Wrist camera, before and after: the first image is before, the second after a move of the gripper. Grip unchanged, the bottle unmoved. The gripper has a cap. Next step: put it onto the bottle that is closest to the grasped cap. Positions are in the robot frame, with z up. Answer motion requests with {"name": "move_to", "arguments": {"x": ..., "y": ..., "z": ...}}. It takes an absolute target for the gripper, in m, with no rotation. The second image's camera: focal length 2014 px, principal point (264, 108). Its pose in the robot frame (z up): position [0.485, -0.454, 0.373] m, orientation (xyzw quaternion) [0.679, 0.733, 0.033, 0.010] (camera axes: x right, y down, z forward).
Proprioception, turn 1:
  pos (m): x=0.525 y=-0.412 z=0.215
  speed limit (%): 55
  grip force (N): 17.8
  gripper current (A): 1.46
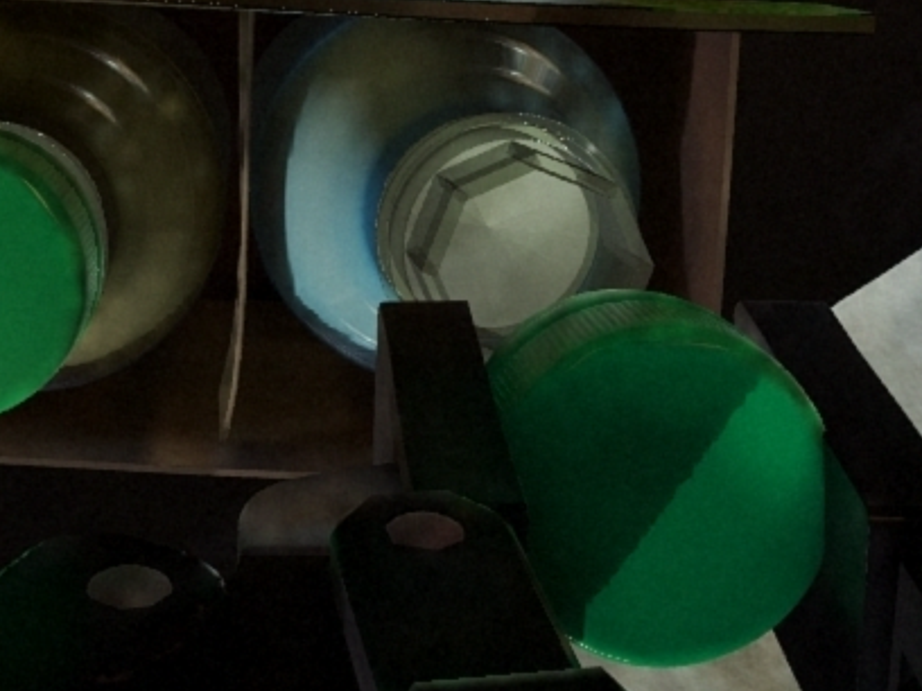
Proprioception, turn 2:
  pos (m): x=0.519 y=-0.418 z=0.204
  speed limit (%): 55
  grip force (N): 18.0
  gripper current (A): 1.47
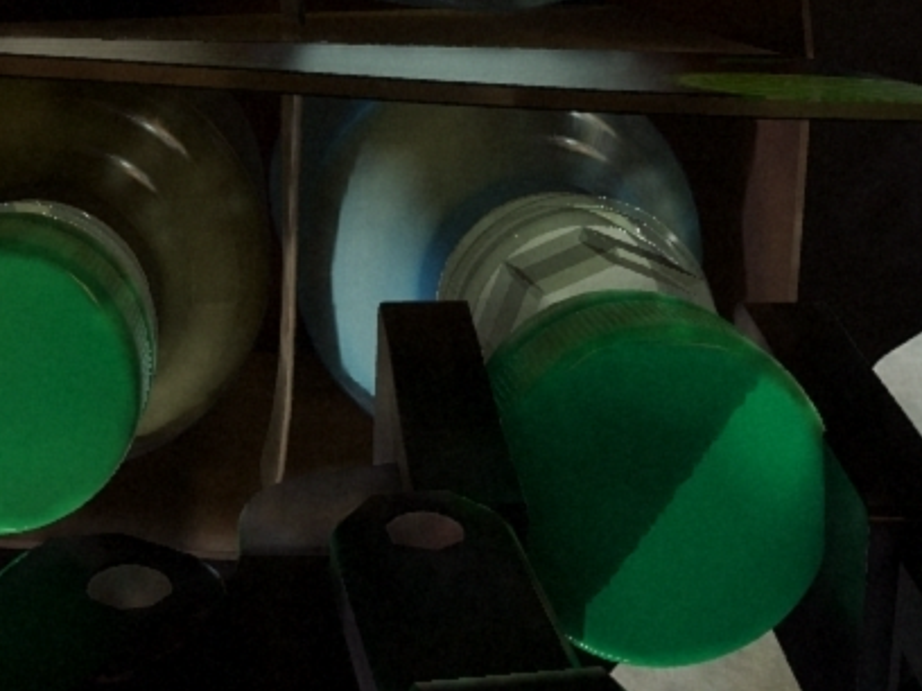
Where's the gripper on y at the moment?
-0.418
